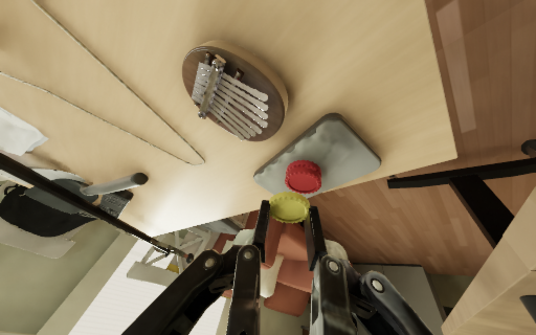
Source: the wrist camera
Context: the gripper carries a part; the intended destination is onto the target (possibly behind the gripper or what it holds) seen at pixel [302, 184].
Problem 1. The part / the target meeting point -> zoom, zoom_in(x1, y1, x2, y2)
zoom_in(220, 130, 330, 240)
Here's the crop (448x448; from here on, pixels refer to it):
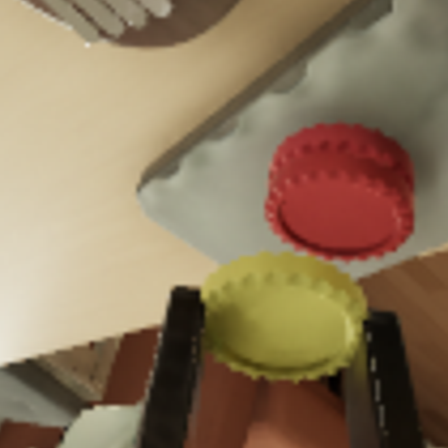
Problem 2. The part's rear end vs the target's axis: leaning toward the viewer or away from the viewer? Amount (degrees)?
Toward, 9.2 deg
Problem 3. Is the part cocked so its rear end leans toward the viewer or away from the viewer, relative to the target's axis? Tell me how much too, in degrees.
Toward, 9.2 deg
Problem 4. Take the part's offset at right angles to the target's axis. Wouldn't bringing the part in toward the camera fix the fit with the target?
No
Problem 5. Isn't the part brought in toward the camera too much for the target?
Yes
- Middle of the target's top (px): x=337, y=221
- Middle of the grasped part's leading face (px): x=280, y=307
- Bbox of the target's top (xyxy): [264, 172, 414, 263]
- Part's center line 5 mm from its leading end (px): x=280, y=329
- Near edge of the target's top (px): x=345, y=173
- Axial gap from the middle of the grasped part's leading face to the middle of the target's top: 25.0 mm
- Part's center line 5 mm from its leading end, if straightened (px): x=277, y=331
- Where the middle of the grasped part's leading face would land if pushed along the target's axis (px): x=296, y=204
